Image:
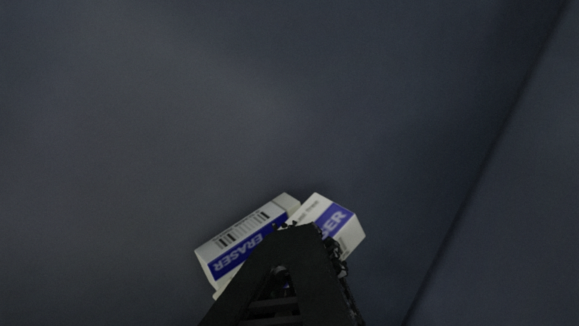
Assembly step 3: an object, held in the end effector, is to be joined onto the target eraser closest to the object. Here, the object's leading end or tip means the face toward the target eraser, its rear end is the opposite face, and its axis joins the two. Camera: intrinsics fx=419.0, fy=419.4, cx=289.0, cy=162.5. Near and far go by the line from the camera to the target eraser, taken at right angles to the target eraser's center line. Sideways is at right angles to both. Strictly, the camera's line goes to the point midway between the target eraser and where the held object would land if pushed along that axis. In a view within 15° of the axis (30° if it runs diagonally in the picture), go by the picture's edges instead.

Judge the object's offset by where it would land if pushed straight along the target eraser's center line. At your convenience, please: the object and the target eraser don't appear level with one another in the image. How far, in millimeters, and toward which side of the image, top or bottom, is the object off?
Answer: Toward the top, 2 mm

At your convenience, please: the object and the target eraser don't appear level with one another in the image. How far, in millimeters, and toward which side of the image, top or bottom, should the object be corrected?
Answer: Toward the bottom, 2 mm

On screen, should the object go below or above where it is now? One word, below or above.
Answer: below

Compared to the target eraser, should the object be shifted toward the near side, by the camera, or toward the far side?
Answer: Toward the far side, 21 mm.

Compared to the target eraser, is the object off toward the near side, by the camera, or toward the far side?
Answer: Toward the near side, 21 mm.

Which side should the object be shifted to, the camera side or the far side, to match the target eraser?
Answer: The far side, 21 mm.

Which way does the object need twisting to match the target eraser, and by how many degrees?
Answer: Clockwise, 13°

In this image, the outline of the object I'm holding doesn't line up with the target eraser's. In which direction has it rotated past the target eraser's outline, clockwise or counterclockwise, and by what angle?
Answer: Counterclockwise, 13°.
